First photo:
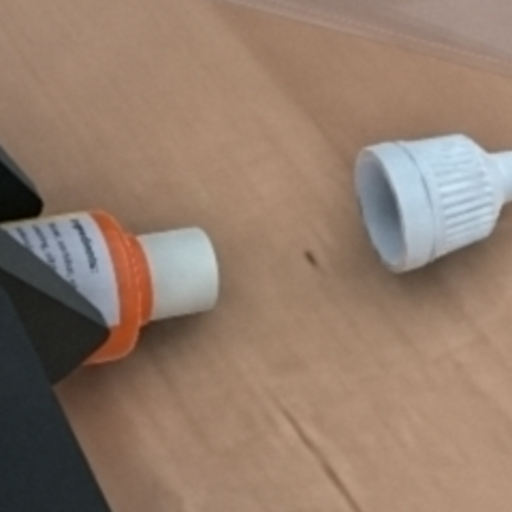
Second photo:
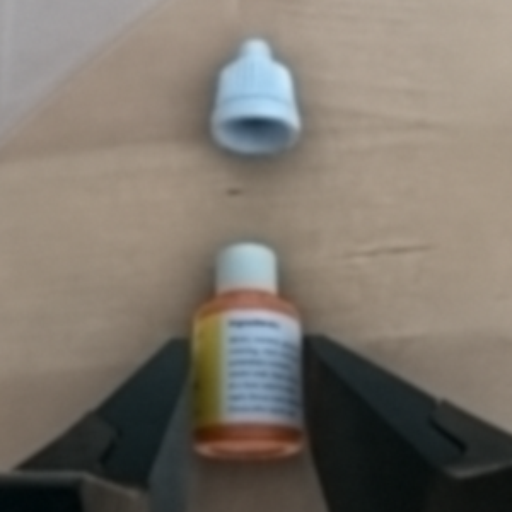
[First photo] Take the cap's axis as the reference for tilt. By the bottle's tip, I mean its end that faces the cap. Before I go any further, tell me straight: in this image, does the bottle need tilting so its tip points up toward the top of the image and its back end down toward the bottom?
Yes

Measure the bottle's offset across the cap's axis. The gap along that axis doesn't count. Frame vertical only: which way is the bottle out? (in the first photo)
Toward the bottom

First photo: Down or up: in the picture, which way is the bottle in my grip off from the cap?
down

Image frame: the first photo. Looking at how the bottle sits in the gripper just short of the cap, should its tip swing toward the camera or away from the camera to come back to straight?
Its tip should swing 9° toward the camera.

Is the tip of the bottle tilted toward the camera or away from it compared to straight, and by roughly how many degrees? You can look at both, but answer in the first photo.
Away from the camera, 9°

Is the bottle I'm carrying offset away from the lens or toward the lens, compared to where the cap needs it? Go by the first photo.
It's offset away from the lens.

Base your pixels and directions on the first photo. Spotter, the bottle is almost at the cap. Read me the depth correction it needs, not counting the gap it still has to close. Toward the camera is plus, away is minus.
+3 mm

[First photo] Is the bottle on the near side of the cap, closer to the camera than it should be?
No
